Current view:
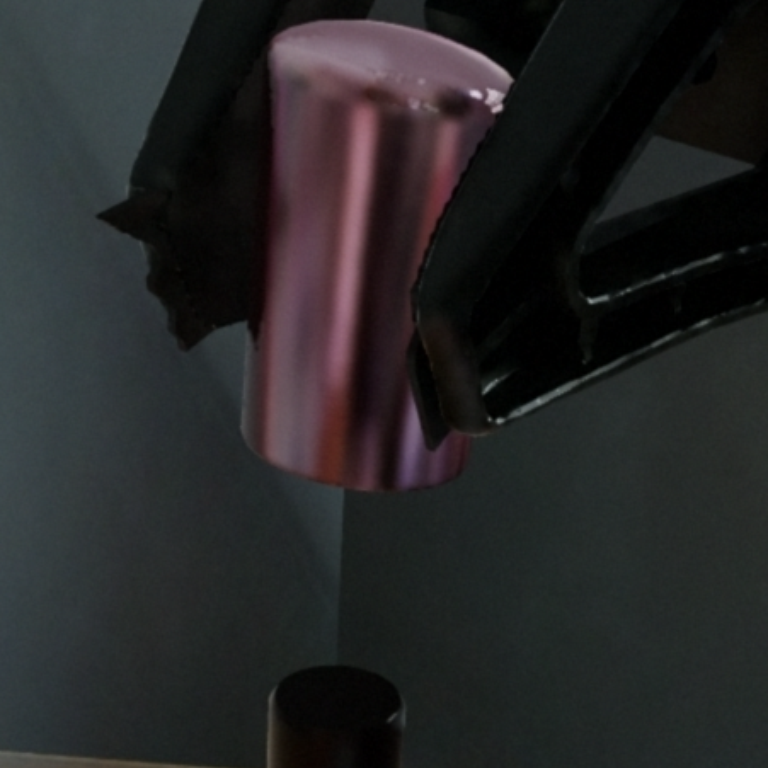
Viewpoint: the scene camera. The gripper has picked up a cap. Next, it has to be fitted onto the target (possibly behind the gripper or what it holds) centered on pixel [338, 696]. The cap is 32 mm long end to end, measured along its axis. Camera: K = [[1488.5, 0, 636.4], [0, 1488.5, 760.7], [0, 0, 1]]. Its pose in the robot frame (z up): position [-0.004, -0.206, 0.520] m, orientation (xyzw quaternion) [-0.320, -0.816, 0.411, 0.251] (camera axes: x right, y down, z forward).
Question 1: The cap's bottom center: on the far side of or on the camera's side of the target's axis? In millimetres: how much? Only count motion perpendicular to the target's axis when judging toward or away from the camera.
camera's side, 0.6 mm
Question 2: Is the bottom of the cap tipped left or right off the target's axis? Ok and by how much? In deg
left, 3 degrees
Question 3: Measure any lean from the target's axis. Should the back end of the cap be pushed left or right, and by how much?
Left, 3°
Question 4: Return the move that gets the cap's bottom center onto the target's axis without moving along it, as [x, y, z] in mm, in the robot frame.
[0.1, -0.8, 0.0]
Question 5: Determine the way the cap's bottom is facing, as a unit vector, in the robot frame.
[0.04, -0.04, -1.00]
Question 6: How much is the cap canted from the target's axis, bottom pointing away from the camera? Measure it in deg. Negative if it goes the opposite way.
0
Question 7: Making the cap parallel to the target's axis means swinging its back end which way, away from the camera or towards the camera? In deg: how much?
0 degrees
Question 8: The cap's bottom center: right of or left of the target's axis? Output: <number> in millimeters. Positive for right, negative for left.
+0.6
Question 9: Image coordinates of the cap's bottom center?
[357, 444]
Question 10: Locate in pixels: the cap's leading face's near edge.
[355, 490]
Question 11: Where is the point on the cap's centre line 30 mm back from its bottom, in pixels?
[397, 62]
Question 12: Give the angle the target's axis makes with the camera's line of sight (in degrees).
59 degrees
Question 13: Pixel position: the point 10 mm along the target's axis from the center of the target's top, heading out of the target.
[342, 601]
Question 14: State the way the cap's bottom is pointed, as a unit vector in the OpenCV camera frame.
[-0.20, 0.82, 0.53]
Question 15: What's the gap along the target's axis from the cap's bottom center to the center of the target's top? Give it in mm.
25.2 mm
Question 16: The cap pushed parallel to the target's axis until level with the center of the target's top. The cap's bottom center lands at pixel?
[344, 699]
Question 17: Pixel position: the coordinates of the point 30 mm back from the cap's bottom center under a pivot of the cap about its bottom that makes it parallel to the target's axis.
[376, 58]
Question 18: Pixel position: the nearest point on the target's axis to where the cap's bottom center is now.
[350, 441]
